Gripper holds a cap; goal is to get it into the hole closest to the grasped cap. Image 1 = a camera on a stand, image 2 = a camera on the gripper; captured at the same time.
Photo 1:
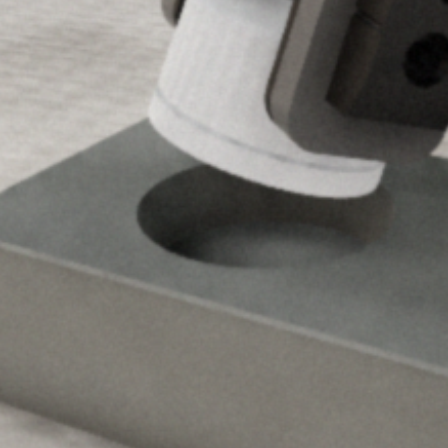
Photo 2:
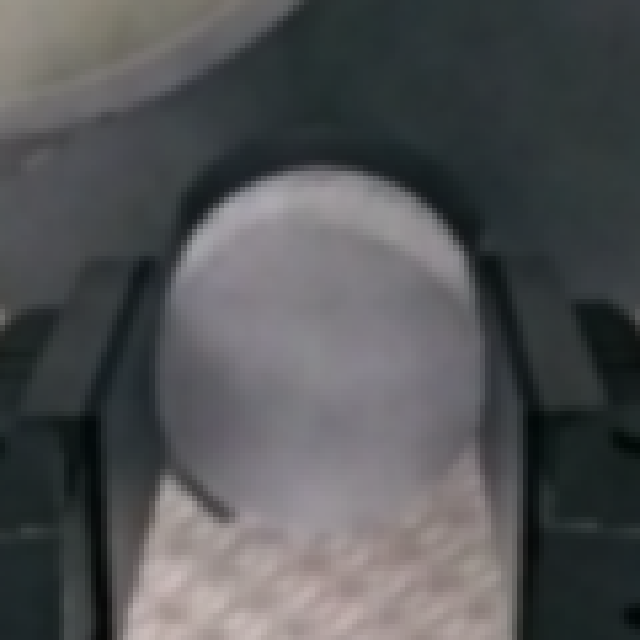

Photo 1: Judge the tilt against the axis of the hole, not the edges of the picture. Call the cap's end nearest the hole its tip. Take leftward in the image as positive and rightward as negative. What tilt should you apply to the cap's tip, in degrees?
-18°
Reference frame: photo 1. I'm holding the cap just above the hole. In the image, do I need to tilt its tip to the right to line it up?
Yes
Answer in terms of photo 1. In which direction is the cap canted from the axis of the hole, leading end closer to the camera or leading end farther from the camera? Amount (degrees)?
closer, 5°
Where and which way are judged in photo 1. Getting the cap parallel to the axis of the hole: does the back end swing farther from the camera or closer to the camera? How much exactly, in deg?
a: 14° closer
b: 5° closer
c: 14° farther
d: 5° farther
b
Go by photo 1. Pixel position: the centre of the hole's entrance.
(268, 206)
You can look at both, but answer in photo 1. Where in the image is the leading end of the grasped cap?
(264, 146)
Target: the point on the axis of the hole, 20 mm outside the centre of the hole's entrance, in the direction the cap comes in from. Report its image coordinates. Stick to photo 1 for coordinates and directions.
(268, 67)
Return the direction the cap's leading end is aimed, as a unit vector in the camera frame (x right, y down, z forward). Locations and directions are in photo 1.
[-0.33, 0.93, 0.17]
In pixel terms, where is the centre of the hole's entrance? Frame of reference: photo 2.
(328, 261)
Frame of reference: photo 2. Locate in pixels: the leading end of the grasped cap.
(322, 316)
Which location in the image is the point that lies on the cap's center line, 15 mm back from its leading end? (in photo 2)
(319, 373)
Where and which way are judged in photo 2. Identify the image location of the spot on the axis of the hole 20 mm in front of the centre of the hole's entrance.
(318, 386)
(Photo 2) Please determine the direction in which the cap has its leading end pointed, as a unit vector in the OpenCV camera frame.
[0.01, -0.21, 0.98]
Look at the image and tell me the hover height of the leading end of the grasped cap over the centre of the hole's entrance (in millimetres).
9 mm
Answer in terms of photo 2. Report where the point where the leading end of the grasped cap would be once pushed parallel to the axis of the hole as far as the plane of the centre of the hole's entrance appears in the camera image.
(327, 264)
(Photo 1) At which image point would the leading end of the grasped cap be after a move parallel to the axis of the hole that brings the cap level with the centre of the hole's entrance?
(264, 206)
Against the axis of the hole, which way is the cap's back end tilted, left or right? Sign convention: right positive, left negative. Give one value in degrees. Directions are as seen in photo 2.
1
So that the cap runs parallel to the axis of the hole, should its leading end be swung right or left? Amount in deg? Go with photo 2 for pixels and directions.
right, 1°
